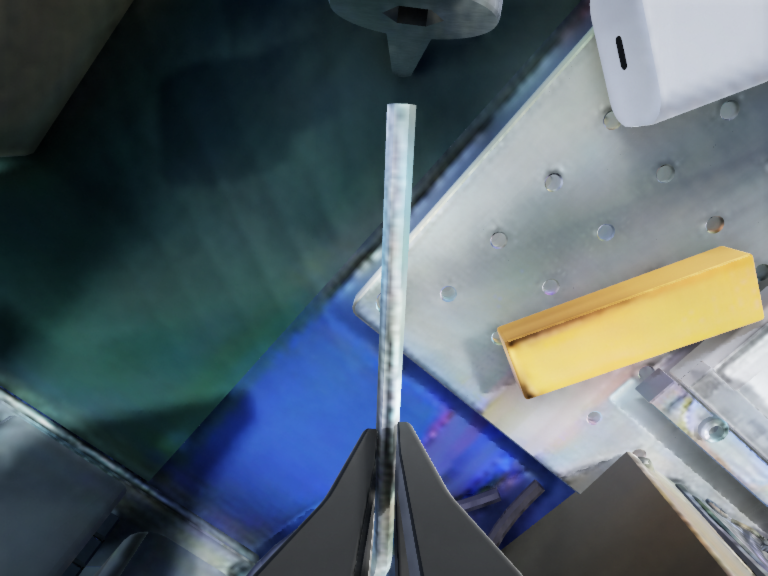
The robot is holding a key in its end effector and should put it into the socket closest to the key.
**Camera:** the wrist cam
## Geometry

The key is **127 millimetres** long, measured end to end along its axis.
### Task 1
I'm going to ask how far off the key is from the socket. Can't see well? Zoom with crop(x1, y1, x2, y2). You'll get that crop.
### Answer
crop(180, 0, 530, 350)
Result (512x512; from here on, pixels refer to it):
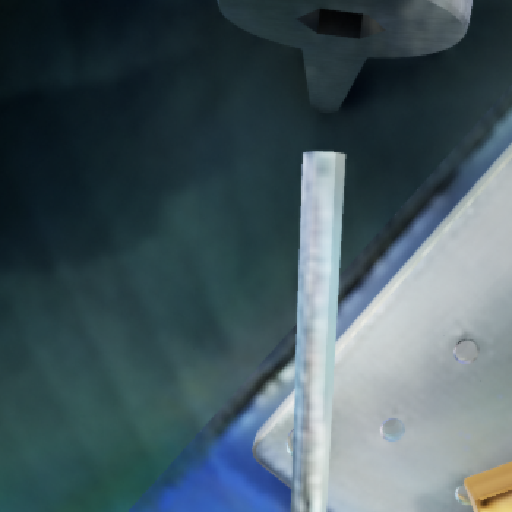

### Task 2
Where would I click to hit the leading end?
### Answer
x=324, y=152

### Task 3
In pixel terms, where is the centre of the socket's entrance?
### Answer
x=341, y=24

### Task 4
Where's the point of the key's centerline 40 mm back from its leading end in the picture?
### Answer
x=311, y=439

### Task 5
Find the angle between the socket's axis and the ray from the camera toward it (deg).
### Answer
75°

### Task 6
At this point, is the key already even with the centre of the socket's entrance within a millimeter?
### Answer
no

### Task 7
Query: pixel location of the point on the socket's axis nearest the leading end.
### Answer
x=326, y=152

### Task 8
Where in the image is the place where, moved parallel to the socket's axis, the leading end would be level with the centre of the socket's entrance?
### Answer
x=339, y=25

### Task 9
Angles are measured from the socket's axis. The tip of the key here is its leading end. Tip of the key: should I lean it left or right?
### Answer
Right.

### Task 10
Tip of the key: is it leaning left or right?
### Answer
Left.

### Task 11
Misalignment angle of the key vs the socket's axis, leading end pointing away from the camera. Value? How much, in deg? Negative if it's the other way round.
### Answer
-2
